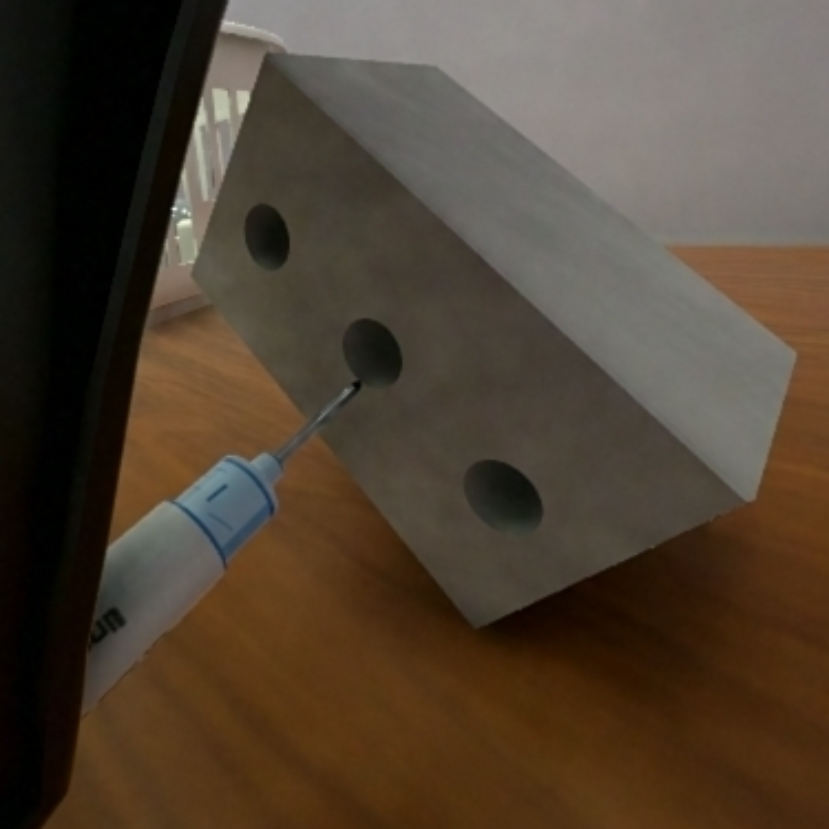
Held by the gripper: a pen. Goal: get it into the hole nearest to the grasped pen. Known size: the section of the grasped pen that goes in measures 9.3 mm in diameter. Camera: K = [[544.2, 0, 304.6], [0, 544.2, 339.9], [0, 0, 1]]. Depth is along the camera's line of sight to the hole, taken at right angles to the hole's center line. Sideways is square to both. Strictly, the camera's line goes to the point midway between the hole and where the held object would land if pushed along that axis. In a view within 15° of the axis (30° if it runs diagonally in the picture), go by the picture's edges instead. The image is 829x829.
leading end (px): (359, 382)
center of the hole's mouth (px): (371, 354)
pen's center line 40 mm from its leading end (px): (142, 584)
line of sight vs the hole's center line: 43°
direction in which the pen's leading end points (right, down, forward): [0.64, -0.49, 0.60]
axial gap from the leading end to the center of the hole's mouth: 2.5 mm
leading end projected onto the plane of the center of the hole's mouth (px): (370, 377)
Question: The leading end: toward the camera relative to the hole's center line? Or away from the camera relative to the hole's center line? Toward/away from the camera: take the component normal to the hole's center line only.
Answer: away
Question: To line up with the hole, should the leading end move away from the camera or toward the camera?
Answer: toward
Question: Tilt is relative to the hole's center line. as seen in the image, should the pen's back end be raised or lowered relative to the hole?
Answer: it should be raised.
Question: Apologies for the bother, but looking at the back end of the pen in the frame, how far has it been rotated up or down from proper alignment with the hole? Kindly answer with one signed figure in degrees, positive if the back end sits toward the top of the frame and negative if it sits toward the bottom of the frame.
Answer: -11°
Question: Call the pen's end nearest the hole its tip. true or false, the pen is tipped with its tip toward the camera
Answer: true
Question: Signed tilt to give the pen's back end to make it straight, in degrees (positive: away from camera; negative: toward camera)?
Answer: -6°
